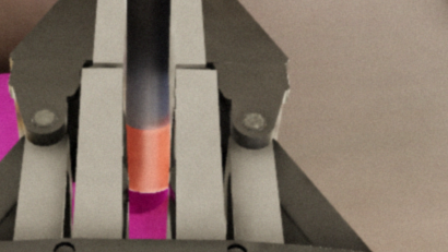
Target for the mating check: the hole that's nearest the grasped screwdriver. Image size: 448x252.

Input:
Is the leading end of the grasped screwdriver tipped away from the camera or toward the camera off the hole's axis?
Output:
Toward

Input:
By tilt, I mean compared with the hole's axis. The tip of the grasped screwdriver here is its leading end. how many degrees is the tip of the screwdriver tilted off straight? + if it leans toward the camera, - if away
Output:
+13°

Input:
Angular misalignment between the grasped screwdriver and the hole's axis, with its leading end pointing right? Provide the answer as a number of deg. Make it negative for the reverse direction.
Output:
+1

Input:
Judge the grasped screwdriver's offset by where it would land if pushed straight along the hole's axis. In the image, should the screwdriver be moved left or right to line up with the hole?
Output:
Left

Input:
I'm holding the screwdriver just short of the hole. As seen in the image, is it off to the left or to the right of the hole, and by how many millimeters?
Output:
To the right, 3 mm

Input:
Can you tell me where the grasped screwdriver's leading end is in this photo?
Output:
(146, 176)

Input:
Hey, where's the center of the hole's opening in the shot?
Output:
(134, 188)

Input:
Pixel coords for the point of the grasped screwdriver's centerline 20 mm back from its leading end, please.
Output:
(147, 109)

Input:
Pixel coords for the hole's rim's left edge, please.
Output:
(99, 187)

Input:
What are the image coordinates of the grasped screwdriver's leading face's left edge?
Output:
(115, 176)

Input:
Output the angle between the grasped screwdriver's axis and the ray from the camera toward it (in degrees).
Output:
58

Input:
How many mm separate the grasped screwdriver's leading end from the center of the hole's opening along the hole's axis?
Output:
4 mm

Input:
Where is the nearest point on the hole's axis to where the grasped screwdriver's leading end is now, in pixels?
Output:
(134, 177)

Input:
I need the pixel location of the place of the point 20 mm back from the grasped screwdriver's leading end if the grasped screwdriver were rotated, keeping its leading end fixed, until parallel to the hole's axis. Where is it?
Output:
(148, 119)
